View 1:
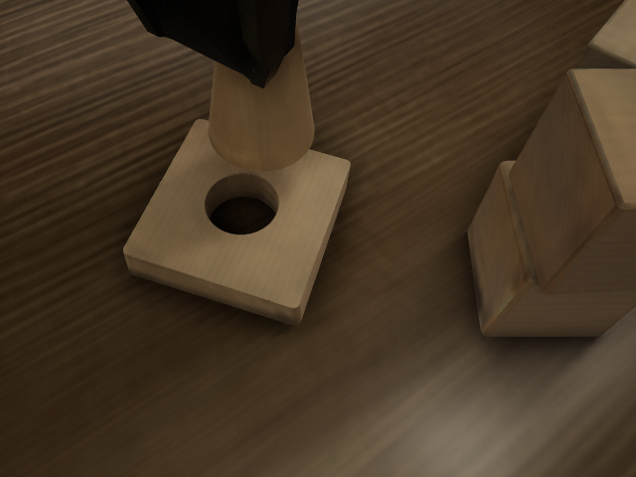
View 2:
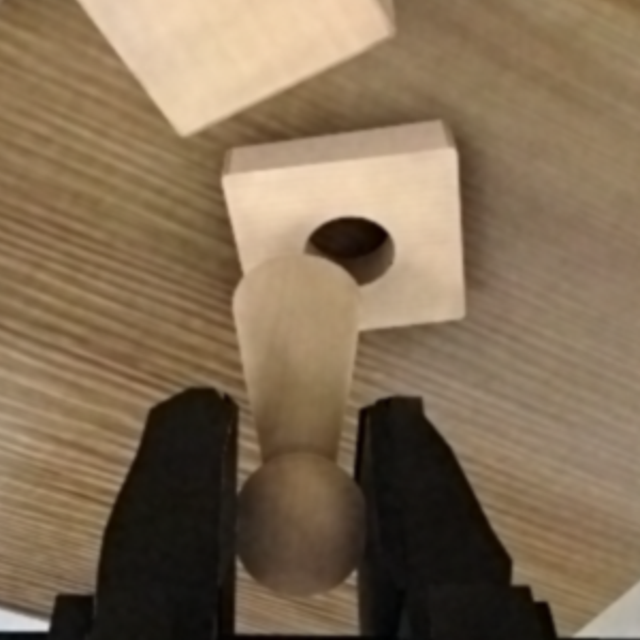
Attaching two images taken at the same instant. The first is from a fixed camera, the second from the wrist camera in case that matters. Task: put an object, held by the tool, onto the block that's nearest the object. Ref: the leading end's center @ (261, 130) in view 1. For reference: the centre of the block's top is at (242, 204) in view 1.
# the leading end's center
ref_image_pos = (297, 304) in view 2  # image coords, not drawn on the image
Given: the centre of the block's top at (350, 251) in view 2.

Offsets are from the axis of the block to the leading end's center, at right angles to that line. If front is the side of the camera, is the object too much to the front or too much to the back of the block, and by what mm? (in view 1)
Too much to the back, 9 mm.
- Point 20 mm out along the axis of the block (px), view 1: (238, 151)
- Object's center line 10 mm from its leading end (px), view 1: (260, 99)
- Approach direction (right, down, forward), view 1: [-0.06, 0.53, 0.85]
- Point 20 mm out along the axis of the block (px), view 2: (354, 317)
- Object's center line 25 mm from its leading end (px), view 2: (298, 400)
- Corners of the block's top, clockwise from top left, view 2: (219, 175), (457, 146), (468, 320), (258, 342)
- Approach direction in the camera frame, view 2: [0.01, -0.59, 0.80]
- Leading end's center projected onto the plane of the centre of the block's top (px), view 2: (298, 252)
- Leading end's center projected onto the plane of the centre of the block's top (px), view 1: (262, 174)
